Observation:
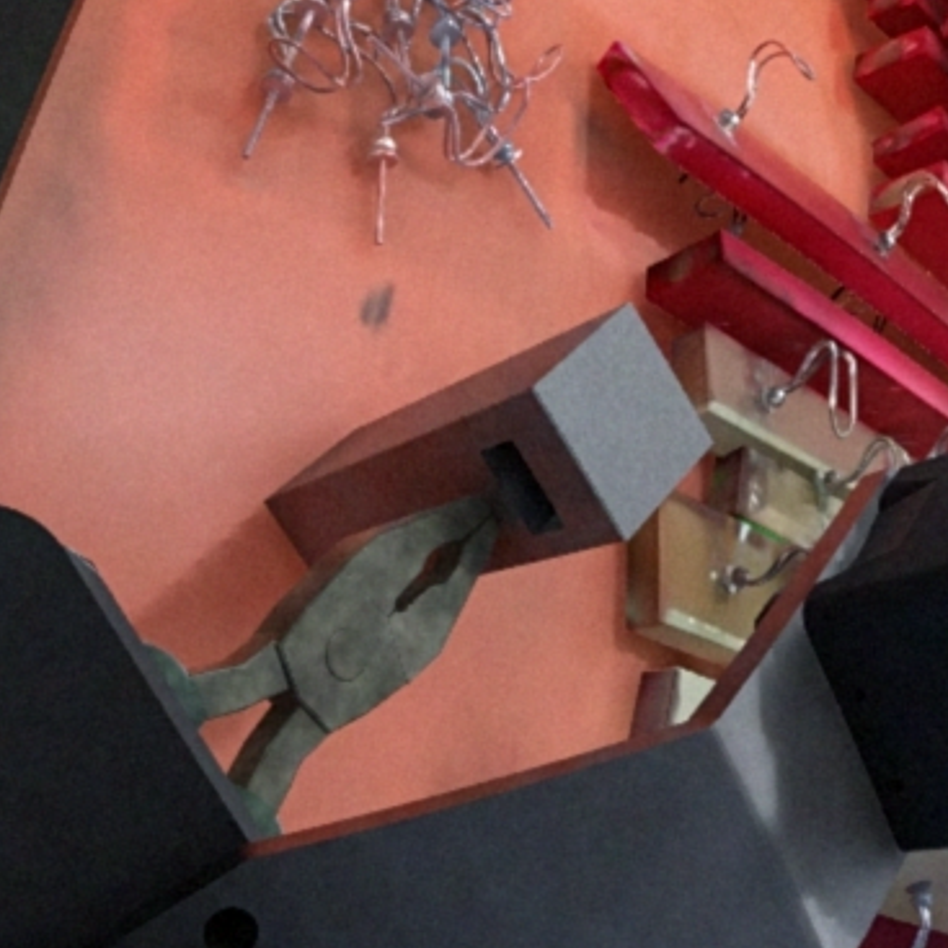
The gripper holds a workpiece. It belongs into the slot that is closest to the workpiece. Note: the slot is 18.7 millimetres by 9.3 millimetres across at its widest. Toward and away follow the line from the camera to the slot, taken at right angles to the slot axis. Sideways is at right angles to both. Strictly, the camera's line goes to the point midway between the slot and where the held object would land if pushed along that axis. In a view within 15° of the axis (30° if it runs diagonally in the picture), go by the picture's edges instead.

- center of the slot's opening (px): [522, 489]
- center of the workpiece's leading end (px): [483, 513]
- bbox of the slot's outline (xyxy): [479, 439, 566, 536]
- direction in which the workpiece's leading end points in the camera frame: [0.72, -0.52, 0.45]
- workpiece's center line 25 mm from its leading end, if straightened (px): [399, 590]
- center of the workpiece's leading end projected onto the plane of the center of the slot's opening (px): [485, 511]
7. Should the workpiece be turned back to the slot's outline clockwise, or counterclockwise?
counterclockwise
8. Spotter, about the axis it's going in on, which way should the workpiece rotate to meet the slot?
Counterclockwise
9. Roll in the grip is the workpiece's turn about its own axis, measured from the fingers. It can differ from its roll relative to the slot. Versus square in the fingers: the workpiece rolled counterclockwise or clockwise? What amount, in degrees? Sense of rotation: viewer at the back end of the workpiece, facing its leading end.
8° clockwise
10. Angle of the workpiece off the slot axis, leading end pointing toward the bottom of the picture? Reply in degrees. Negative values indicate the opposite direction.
0
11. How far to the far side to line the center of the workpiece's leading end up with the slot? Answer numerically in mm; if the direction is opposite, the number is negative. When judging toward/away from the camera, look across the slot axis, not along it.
-12.5
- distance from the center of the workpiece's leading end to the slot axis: 12.6 mm
